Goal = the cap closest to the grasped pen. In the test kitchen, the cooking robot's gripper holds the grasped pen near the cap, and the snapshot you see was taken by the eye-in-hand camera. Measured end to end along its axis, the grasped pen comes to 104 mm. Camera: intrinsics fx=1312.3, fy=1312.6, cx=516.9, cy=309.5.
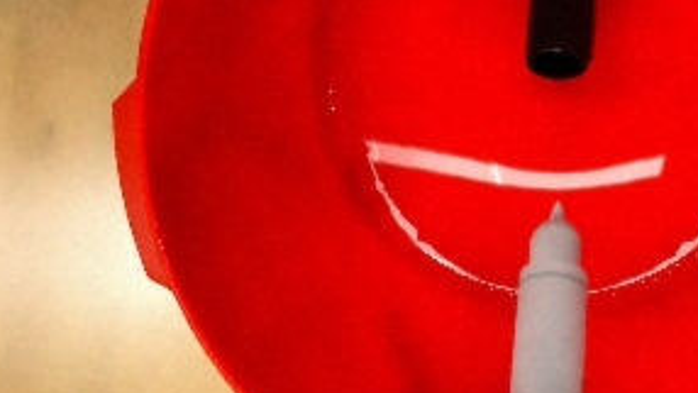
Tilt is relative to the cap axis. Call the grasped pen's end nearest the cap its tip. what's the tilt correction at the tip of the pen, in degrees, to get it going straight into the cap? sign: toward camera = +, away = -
+11°

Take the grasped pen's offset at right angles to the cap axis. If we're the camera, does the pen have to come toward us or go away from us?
away from us

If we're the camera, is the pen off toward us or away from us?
toward us

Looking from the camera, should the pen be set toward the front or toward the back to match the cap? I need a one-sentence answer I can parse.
It should be set toward the back.

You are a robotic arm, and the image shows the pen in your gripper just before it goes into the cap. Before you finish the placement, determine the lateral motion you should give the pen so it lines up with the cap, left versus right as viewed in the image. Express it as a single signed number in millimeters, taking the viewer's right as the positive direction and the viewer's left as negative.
-2 mm
